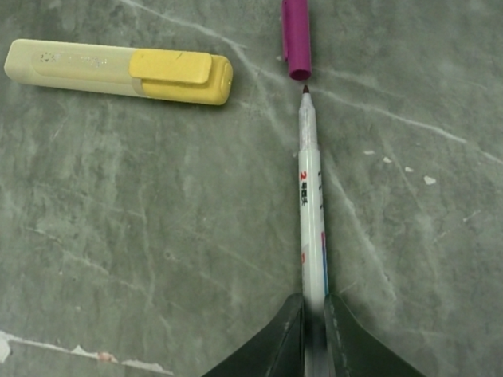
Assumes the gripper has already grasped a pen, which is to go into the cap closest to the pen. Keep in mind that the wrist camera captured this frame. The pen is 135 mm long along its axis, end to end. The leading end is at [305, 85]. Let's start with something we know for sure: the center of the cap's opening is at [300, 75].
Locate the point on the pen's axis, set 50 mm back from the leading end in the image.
[310, 182]

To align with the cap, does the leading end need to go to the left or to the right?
left

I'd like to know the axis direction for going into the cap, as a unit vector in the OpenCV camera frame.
[-0.06, -0.99, 0.16]

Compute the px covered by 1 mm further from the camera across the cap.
1.1

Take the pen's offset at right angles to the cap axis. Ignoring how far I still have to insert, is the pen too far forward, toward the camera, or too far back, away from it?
It's too far back.

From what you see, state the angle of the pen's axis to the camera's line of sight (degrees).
58°

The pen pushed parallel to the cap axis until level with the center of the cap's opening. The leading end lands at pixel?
[305, 79]

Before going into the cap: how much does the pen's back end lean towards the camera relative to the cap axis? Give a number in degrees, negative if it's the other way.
+4

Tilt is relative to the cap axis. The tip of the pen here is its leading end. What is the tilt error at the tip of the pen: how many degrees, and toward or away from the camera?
4° away from the camera

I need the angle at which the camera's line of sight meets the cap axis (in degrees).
60°

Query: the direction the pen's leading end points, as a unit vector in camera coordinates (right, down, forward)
[-0.04, -0.98, 0.22]
